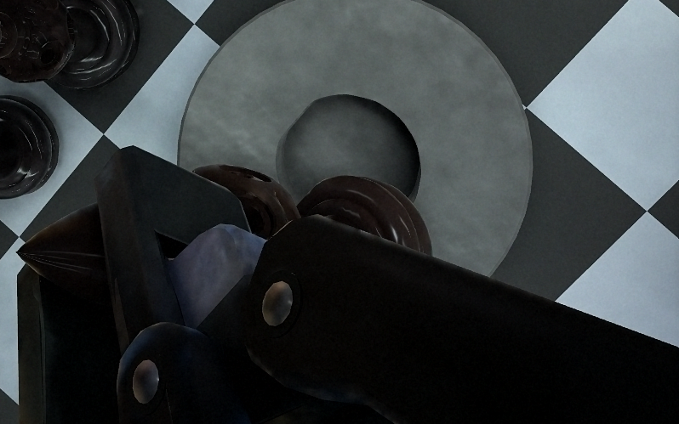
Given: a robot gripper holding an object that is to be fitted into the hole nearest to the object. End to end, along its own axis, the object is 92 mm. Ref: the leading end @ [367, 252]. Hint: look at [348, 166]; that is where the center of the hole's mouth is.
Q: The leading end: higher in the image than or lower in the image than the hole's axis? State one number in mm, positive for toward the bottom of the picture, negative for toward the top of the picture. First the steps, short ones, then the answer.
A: Leading end at [367, 252], hole at [348, 166]
Gap along the axis ≈ 14.4 mm
Pushed straight in, it lands at [369, 237]
Its miss has a component of 70.3 px toward the bottom of the picture
Scale that way ≈ 4.39 px/mm
Offset = 70.3 / 4.39 = 16.0 mm
So: 16.0
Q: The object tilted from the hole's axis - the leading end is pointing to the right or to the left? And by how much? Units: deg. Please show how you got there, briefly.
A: Leading end at [367, 252]
50 mm back along its center line: [220, 252]
If it were straight, that would be at [356, 330]
The difference has a component of 141.3 px to the left
At about 6.29 px/mm, that's 141.3 / 6.29 = 22.5 mm
Its tail end leans asin(22.5 / 50) = 27° that way, so its leading end points to the right
So: Right, 27 degrees
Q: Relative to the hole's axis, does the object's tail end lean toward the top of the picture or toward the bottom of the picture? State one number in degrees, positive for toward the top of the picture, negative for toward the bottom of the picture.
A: 11
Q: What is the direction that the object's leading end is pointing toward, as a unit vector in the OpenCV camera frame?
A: [0.59, 0.09, 0.80]
